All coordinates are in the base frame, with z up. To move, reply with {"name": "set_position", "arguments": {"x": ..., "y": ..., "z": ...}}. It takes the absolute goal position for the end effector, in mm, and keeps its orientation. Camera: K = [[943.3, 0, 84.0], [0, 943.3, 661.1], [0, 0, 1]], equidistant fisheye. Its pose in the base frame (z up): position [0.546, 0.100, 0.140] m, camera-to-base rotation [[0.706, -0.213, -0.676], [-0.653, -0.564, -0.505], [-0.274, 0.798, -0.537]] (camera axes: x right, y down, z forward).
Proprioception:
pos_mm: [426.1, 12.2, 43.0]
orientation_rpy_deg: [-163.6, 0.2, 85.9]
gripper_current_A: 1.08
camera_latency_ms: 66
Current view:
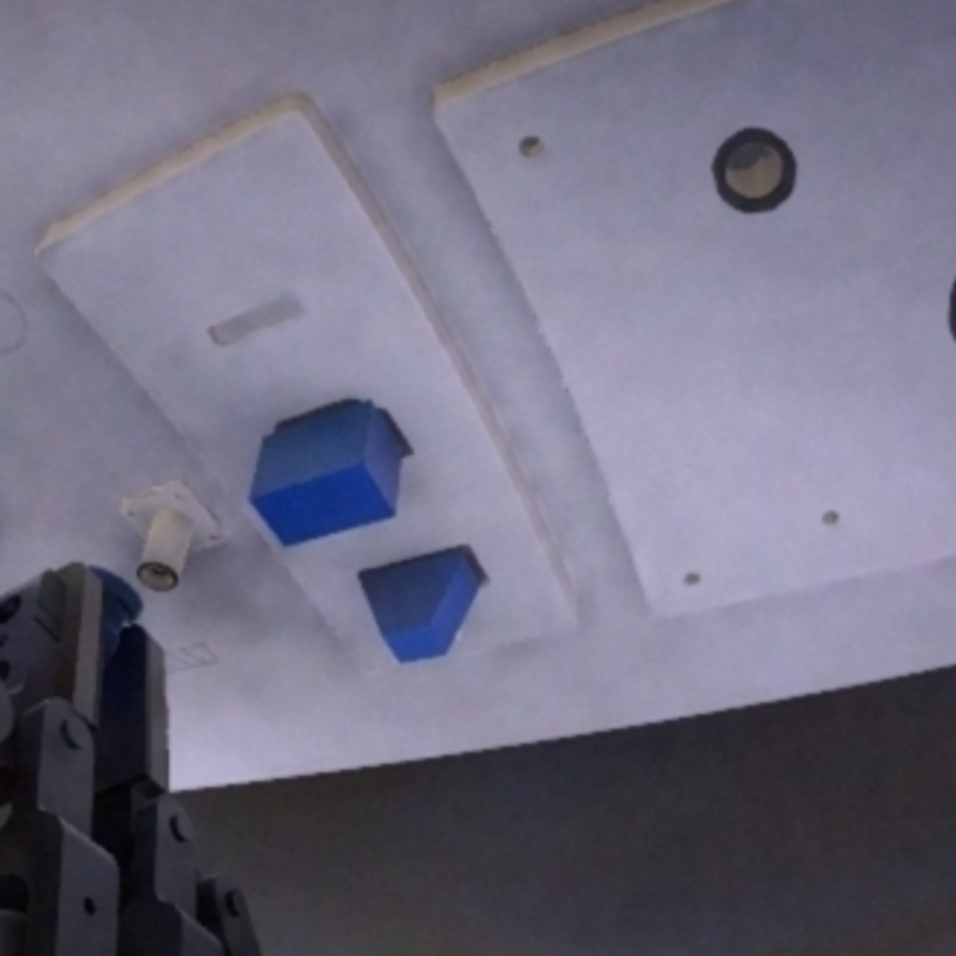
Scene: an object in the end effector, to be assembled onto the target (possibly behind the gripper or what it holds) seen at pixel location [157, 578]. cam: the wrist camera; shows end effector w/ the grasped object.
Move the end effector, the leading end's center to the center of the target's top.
{"name": "set_position", "arguments": {"x": 431.3, "y": 6.6, "z": 37.8}}

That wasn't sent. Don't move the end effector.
{"name": "set_position", "arguments": {"x": 426.1, "y": 12.2, "z": 43.0}}
